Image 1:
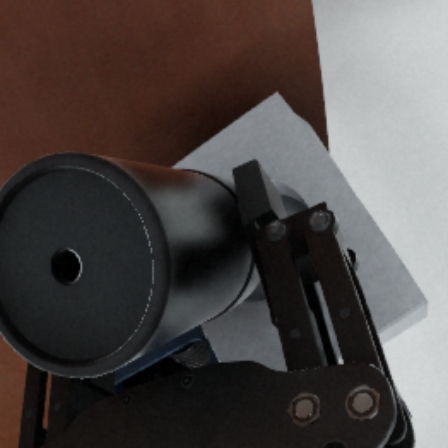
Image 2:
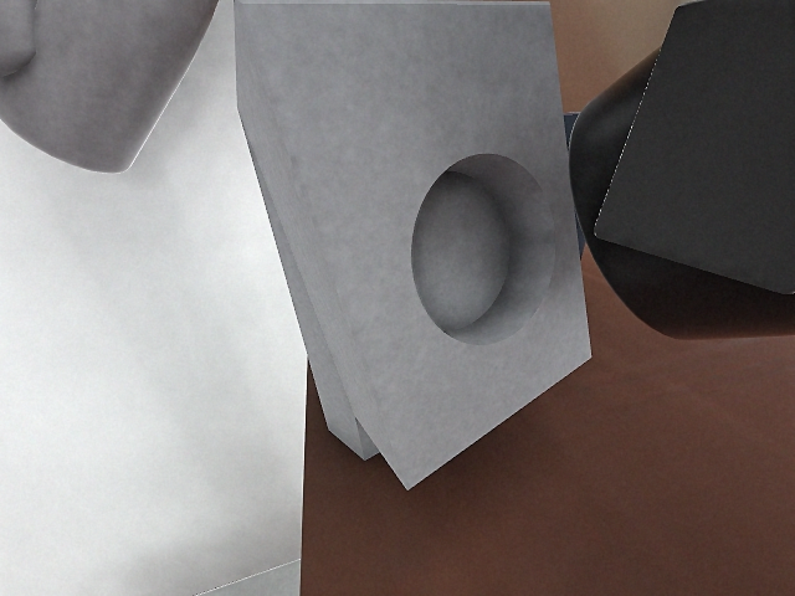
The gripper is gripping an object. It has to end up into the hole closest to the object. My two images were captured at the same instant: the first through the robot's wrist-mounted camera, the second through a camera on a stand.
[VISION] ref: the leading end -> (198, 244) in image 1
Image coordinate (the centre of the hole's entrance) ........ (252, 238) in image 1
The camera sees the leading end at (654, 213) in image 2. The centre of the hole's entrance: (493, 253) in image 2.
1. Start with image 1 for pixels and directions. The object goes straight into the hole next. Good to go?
Not yet. Swing the object's rear end 4 degrees left and 18 degrees up in the image, pivoting on its leading end. Move the object 8.4 mm right and 8.4 mm up in the image. Then push it straight in.
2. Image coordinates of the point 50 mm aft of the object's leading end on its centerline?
(124, 256)
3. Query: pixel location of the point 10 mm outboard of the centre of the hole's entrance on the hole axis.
(243, 230)
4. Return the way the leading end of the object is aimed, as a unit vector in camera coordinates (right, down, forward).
[0.34, -0.13, 0.93]
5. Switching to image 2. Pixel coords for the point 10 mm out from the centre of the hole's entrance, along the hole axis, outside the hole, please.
(528, 253)
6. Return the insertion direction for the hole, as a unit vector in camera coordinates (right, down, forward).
[-0.45, -0.12, 0.88]
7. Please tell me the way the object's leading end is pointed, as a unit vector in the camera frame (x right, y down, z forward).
[-0.41, 0.19, 0.89]
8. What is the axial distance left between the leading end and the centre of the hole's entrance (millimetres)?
27.2 mm
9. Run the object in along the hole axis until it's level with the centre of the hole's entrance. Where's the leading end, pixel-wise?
(523, 226)
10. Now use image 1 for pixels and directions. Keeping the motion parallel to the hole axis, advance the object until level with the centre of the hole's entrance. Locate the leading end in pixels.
(230, 264)
